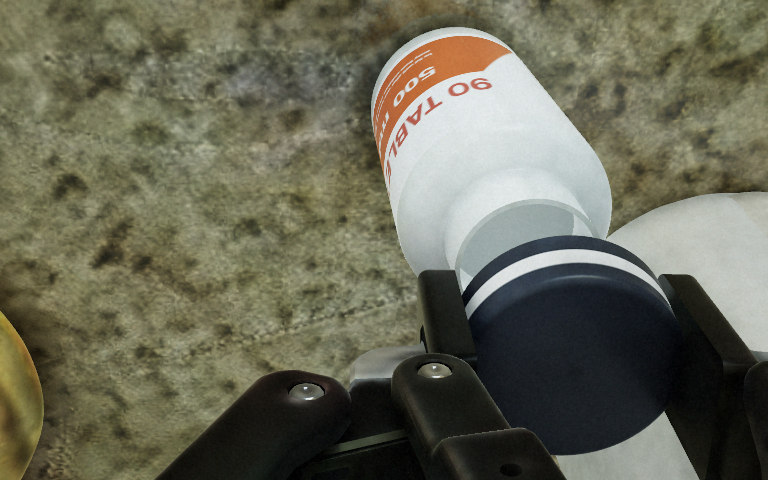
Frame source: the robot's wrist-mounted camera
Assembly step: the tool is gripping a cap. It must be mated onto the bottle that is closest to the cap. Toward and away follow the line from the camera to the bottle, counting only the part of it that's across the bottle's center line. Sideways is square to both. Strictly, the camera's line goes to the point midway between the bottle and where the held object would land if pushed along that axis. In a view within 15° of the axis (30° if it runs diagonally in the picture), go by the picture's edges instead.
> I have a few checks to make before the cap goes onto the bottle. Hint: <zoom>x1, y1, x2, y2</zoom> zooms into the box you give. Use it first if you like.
<zoom>350, 80, 750, 480</zoom>
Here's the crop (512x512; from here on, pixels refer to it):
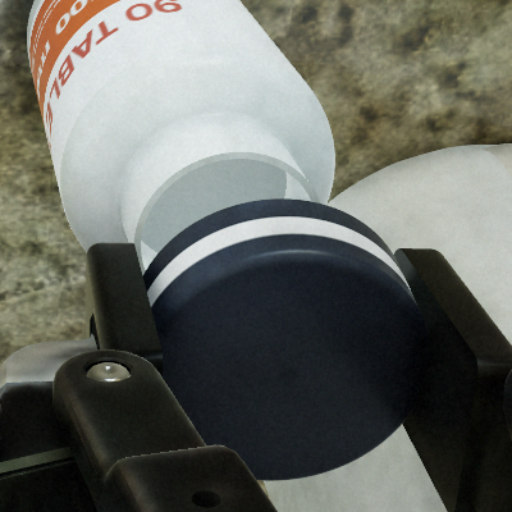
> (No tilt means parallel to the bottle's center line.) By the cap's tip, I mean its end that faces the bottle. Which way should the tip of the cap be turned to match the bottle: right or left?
Left
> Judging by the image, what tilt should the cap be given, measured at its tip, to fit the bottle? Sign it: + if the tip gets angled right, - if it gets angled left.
-6°
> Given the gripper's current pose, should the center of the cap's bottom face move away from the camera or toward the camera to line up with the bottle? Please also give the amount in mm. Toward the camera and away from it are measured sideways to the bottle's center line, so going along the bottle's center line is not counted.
0.0 mm
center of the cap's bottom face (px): x=267, y=314
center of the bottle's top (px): x=229, y=239
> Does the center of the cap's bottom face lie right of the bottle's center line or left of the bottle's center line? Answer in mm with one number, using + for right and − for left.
0.2
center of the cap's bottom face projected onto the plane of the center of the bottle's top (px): x=229, y=238
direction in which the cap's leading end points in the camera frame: [0.00, -0.50, 0.87]
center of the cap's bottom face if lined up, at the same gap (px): x=266, y=315
